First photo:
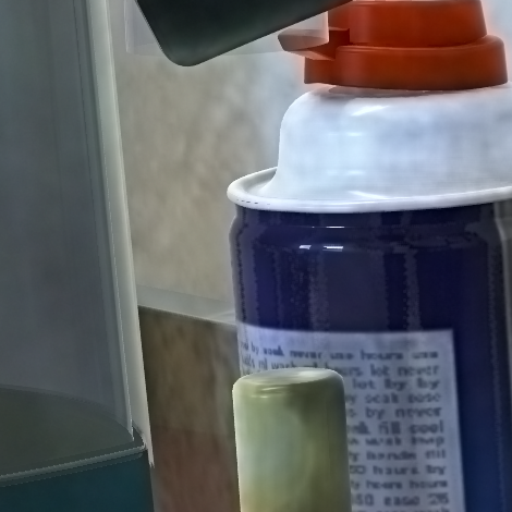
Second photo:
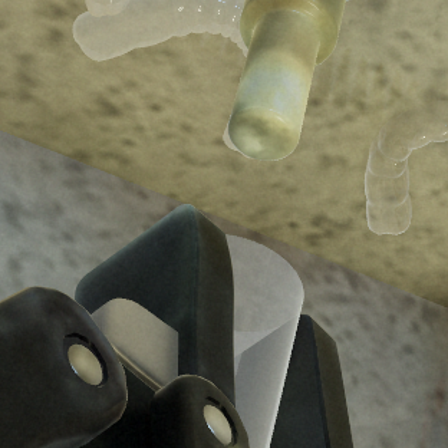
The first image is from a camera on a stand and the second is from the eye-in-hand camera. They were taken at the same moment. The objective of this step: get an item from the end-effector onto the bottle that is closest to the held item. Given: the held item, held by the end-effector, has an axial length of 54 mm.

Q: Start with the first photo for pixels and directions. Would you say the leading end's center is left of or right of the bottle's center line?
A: Left
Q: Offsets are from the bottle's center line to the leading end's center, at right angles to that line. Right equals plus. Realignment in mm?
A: 3.5 mm
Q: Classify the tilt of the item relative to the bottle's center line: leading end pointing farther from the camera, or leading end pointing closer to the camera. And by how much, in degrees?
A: Farther, 1°
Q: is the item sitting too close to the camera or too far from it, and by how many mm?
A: too close to the camera, 2.5 mm
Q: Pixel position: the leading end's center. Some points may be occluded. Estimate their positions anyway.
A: [227, 45]
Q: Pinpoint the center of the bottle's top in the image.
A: [287, 375]
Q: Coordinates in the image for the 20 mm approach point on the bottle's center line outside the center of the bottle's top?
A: [273, 191]
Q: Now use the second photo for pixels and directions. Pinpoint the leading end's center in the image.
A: [230, 284]
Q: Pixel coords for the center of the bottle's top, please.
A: [262, 137]
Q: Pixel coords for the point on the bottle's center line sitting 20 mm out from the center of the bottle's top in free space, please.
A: [241, 224]
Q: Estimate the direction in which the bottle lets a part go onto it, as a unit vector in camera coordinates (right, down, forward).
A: [0.16, -0.74, 0.66]
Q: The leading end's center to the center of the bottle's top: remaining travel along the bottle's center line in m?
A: 0.0358 m
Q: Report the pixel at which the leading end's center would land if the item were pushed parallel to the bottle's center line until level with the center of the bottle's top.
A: [269, 119]
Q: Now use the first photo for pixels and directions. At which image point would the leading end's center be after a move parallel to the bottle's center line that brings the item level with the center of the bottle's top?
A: [255, 382]
